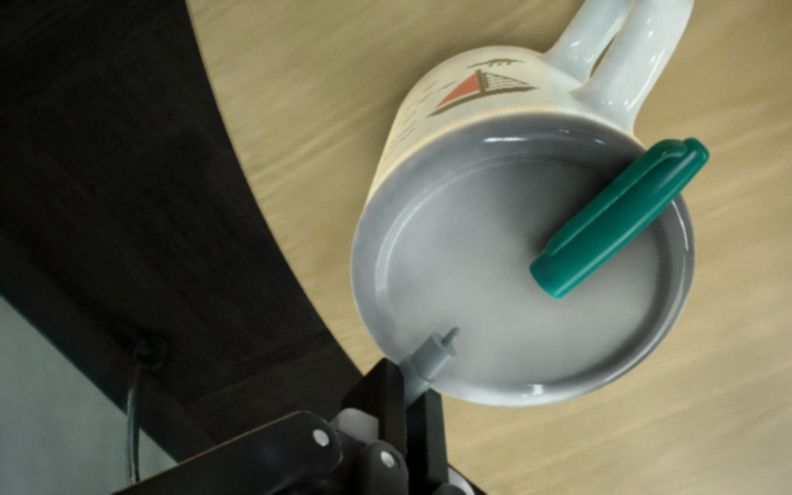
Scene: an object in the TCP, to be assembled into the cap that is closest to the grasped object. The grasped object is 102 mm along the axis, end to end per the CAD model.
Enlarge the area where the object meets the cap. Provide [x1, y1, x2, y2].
[380, 190, 620, 430]
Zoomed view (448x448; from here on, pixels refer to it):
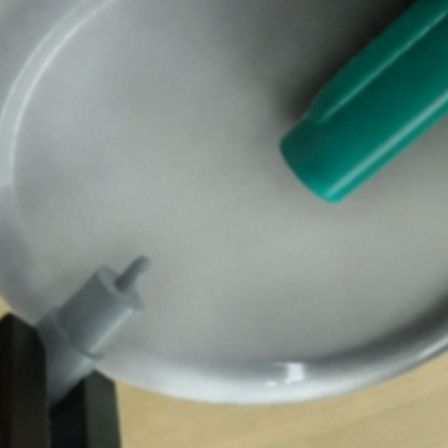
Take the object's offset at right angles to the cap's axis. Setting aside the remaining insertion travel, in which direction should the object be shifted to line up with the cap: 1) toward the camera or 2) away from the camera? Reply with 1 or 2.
2
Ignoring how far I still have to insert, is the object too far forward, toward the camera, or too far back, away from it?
It's too far forward.
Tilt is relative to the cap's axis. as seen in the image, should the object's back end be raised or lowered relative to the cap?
it should be raised.
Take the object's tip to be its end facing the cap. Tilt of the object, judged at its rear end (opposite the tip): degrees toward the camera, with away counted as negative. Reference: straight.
10.4°
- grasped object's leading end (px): (149,258)
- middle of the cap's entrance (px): (309,170)
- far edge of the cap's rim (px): (317,161)
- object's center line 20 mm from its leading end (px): (64,347)
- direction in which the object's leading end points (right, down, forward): [0.63, -0.73, -0.26]
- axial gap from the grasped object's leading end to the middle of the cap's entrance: 26.6 mm
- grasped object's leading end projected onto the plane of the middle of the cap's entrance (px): (272,147)
